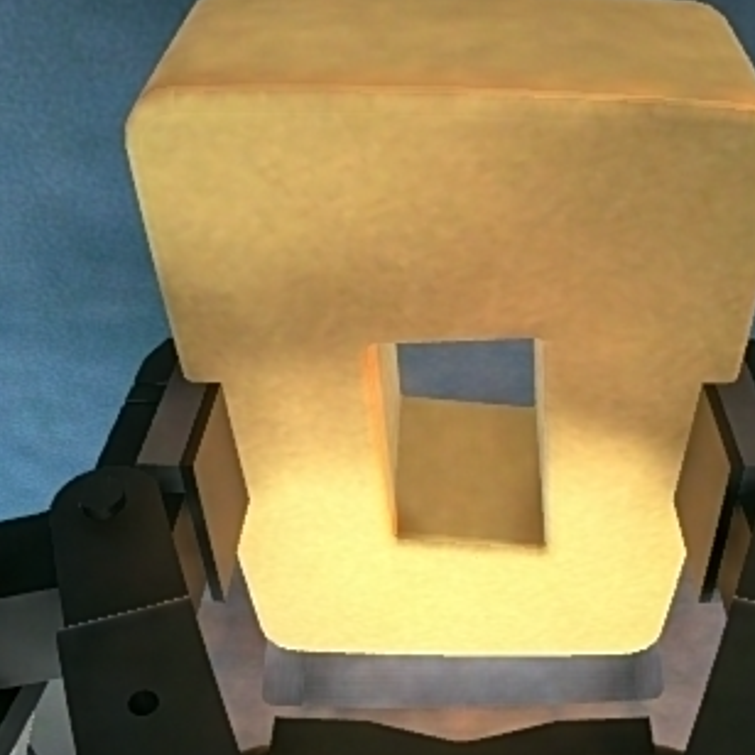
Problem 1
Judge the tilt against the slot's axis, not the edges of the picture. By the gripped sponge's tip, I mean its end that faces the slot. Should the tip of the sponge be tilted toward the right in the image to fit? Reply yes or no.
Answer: yes

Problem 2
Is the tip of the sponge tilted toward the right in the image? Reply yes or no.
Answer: no

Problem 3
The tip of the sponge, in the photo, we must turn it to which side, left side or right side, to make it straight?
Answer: right

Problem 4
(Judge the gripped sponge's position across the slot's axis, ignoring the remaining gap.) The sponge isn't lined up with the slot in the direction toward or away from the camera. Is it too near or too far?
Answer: Too far

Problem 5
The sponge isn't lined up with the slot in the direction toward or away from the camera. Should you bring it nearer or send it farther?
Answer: Nearer

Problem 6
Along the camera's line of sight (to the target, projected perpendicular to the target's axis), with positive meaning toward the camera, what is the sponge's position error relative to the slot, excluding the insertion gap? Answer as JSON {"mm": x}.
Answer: {"mm": -5}

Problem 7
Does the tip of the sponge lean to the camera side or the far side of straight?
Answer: It leans to the camera side, by 7.5°.

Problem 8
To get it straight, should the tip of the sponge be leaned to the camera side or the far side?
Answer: Lean it 7.5° to the far side.
